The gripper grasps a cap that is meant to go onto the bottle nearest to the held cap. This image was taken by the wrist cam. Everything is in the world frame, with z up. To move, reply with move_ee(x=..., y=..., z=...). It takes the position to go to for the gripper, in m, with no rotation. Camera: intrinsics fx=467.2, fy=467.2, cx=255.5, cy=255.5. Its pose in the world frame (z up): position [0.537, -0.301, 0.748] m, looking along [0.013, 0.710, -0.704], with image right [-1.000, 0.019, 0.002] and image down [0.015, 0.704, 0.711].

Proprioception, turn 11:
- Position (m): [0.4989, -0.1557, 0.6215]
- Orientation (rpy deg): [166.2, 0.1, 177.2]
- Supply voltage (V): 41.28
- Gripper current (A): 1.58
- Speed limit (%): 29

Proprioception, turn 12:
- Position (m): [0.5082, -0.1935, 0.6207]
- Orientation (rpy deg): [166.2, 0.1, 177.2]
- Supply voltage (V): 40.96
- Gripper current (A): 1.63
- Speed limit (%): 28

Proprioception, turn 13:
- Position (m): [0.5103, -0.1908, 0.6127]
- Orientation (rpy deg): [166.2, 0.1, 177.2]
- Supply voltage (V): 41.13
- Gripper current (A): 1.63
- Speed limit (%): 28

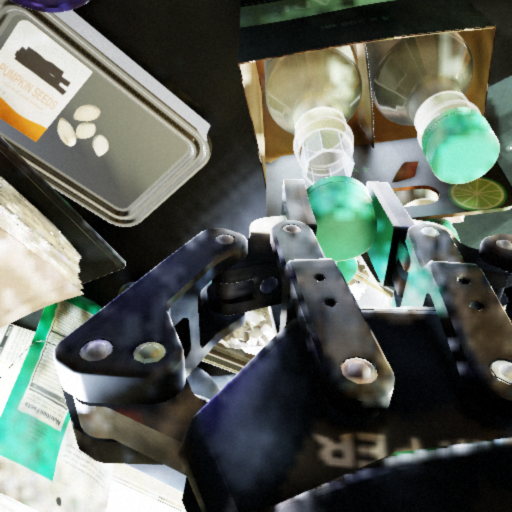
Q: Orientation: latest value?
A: [166.2, 0.1, 177.2]
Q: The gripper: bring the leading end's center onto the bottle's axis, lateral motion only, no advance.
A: move_ee(x=0.5097, y=-0.1885, z=0.6127)
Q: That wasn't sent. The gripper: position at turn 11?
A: [0.4989, -0.1557, 0.6215]
